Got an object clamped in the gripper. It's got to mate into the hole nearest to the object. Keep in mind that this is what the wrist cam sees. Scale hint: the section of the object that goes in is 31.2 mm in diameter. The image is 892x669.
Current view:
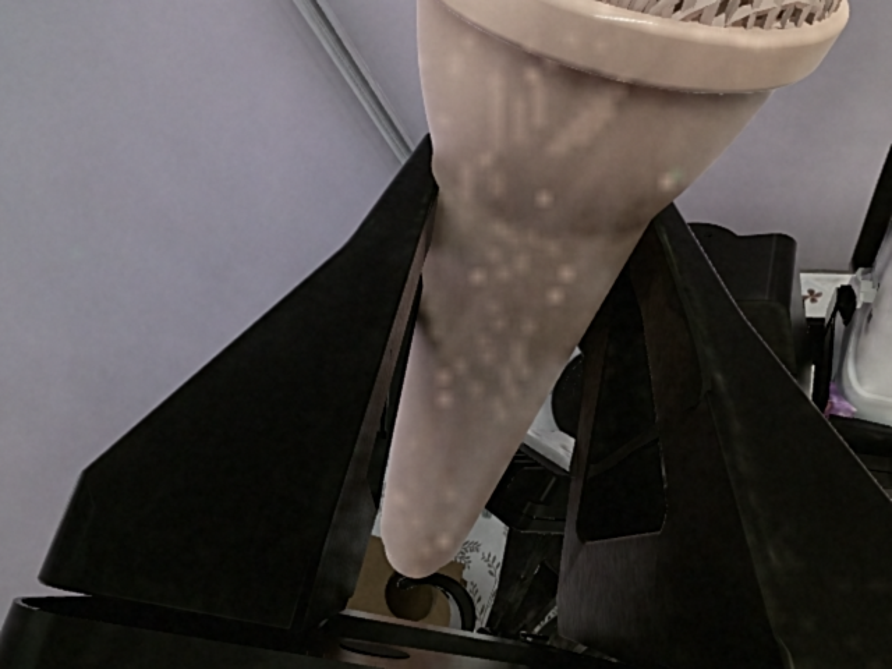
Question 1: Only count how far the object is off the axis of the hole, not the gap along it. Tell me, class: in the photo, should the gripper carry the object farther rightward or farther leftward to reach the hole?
It should carry it farther rightward.
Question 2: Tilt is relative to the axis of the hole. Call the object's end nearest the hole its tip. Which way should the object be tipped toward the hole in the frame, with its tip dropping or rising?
rising
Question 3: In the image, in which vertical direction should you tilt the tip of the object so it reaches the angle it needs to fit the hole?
Up
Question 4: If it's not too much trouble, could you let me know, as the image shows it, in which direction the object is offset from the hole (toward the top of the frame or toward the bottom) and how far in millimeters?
Toward the bottom of the frame, 9 mm
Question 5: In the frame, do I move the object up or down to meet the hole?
up
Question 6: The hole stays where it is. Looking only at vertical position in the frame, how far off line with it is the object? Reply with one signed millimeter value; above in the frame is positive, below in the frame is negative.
-9 mm
